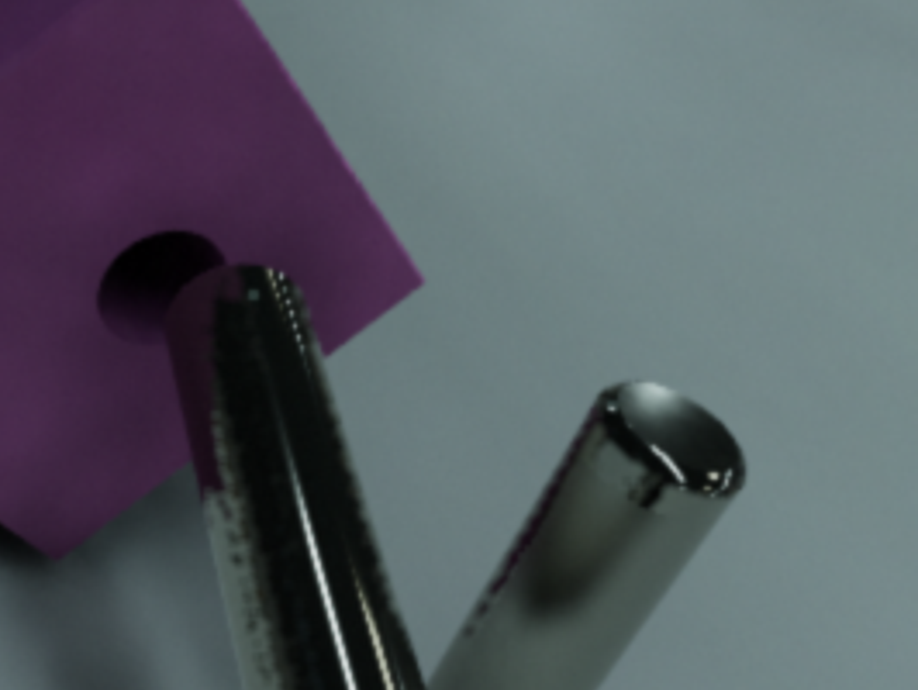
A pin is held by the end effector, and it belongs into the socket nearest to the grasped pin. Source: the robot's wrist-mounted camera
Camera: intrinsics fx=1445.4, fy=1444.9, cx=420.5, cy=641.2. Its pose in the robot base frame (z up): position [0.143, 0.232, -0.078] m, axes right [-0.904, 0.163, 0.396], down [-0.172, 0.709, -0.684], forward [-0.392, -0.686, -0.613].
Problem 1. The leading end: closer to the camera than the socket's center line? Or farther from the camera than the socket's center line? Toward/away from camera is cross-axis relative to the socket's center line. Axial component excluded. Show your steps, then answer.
Leading end at (234, 314), socket at (163, 289)
Gap along the axis ≈ 14.0 mm
Pushed straight in, it lands at (171, 215)
Its miss has a component of 59.5 px closer to the camera
Scale that way ≈ 8.98 px/mm
Offset = 59.5 / 8.98 = 6.6 mm
So: Closer

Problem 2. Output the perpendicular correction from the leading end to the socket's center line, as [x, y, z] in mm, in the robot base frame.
[-1.5, -0.5, -7.6]

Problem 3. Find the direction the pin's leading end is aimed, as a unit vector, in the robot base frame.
[0.14, -0.98, 0.10]

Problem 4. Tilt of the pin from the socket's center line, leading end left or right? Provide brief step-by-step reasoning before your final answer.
Leading end at (234, 314)
30 mm back along its center line: (310, 600)
If it were straight, that would be at (398, 573)
The difference has a component of 89.3 px left
At about 14.28 px/mm, that's 89.3 / 14.28 = 6.3 mm
Its tail end leans asin(6.3 / 30) = 12° that way, so its leading end points right
So: Right

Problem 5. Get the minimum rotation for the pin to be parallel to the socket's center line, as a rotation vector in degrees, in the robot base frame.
[6, 2, 11]

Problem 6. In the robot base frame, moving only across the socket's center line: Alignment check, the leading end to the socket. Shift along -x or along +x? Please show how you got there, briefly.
Move right ≈ -4.1 mm, along [-0.68, -0.24, 0.69]
Move farther from the camera ≈ 6.6 mm, along [-0.65, -0.23, -0.72]
x: -4.1 × -0.68 + 6.6 × -0.65 = -1.5 mm
So: -x

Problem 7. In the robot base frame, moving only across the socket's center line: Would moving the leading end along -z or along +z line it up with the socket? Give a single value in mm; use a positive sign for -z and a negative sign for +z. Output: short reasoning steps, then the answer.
Move right ≈ -4.1 mm, along [-0.68, -0.24, 0.69]
Move farther from the camera ≈ 6.6 mm, along [-0.65, -0.23, -0.72]
z: -4.1 × 0.69 + 6.6 × -0.72 = -7.6 mm
So: 7.6

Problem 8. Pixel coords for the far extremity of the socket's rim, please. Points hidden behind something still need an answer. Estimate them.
(191, 333)

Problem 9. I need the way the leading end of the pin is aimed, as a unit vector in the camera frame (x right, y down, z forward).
[-0.25, -0.79, 0.56]

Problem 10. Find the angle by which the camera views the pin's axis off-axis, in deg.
42
